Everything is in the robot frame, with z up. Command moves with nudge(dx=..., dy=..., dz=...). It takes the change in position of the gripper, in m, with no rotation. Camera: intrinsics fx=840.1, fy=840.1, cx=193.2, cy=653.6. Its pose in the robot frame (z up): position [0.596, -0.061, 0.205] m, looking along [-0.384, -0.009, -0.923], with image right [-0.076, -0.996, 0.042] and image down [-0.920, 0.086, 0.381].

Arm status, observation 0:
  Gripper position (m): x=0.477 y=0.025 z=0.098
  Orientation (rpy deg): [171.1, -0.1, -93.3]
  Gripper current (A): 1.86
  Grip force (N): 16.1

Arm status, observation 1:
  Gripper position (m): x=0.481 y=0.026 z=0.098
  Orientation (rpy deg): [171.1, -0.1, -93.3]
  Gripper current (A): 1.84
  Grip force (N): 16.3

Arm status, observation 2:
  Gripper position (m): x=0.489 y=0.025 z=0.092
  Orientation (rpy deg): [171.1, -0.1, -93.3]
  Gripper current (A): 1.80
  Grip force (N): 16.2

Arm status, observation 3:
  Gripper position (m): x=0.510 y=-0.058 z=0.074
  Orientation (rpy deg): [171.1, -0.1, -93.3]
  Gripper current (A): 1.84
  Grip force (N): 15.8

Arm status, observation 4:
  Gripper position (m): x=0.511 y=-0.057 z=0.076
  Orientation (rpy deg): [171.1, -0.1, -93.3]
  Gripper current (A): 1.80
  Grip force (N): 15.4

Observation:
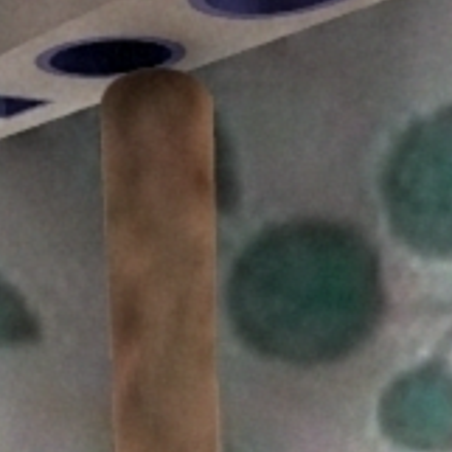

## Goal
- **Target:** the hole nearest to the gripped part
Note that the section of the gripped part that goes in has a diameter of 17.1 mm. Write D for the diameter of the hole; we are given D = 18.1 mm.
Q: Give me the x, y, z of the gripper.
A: x=0.511 y=-0.057 z=0.076
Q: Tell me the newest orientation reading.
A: [171.1, -0.1, -93.3]
